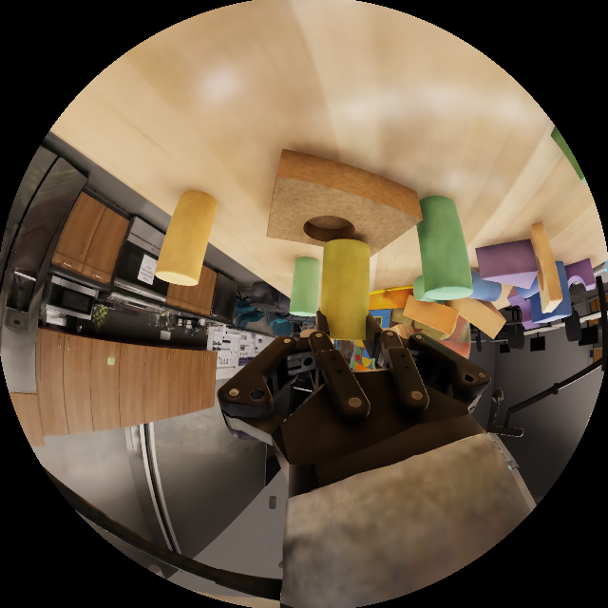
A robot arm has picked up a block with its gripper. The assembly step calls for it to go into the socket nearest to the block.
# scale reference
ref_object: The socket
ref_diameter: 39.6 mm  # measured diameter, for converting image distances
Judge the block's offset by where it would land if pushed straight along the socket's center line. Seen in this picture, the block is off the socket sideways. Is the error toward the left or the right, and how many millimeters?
Toward the right, 14 mm

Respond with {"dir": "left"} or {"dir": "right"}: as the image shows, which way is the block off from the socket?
{"dir": "right"}

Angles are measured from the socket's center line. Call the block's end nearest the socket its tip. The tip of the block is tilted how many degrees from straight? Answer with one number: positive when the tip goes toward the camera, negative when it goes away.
+7.7°

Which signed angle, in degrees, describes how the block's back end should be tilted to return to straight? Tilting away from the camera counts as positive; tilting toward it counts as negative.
-7.7°

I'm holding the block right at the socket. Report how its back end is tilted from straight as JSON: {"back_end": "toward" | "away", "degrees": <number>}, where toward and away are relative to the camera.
{"back_end": "away", "degrees": 7.7}

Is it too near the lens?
No

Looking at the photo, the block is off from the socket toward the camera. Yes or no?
No
